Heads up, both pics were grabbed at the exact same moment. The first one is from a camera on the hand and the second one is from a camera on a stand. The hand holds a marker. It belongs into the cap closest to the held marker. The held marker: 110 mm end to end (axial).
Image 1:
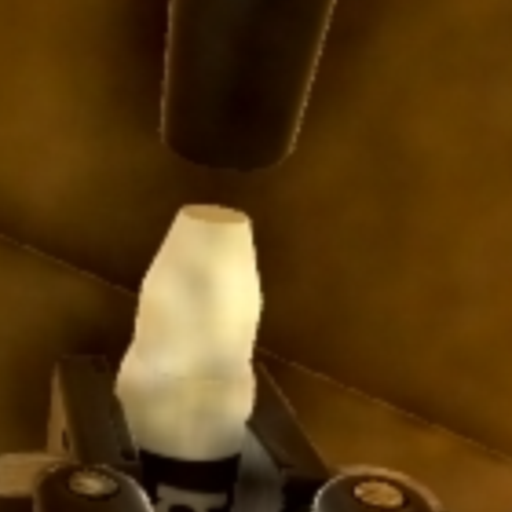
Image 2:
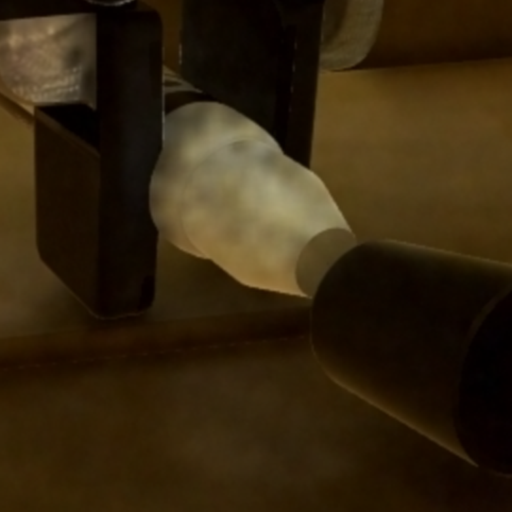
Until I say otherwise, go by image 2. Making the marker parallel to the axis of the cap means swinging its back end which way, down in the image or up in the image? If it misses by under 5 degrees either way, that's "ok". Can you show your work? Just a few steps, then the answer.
Leading end at [327, 263]
30 mm back along its center line: [189, 165]
If it were straight, that would be at [180, 211]
The difference has a component of 45.3 px up in the image
At about 8.26 px/mm, that's 45.3 / 8.26 = 5.5 mm
Its back end leans asin(5.5 / 30) = 11° that way, so its leading end points down in the image
So: Down
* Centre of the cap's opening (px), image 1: [225, 141]
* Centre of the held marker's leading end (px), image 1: [214, 214]
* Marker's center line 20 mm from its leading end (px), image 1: [188, 367]
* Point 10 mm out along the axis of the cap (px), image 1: [211, 217]
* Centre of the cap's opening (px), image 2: [370, 313]
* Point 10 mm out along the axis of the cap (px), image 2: [312, 291]
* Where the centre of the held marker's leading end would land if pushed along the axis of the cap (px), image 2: [374, 279]
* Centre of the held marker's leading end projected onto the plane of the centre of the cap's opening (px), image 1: [225, 153]
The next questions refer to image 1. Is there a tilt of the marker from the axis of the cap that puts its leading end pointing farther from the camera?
Yes
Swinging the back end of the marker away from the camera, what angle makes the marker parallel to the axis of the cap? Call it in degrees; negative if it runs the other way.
11
